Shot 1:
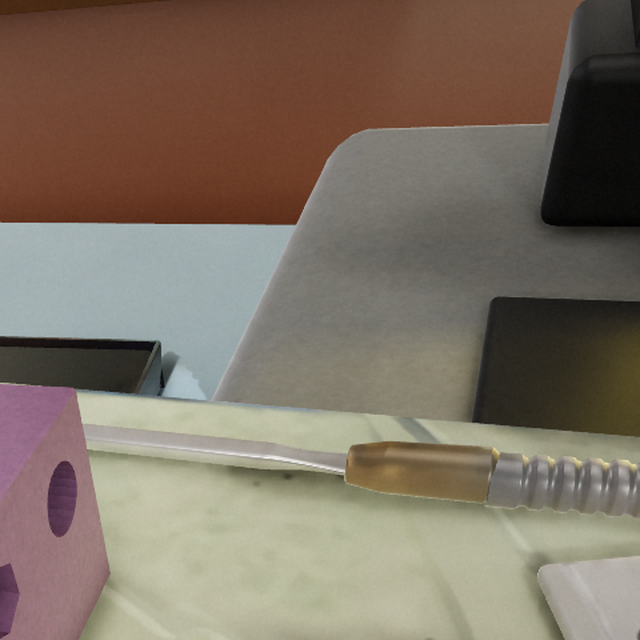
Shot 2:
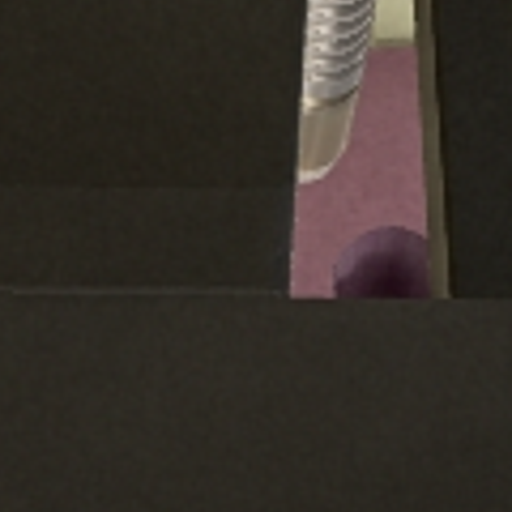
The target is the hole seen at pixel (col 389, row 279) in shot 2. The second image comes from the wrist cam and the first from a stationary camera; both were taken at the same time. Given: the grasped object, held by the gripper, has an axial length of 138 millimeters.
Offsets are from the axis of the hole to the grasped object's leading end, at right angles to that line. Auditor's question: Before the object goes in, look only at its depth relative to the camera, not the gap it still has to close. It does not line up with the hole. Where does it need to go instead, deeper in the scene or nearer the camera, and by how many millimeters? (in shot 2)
Deeper in the scene, 5.1 mm

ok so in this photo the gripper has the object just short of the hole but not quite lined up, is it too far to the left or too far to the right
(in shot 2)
too far to the left
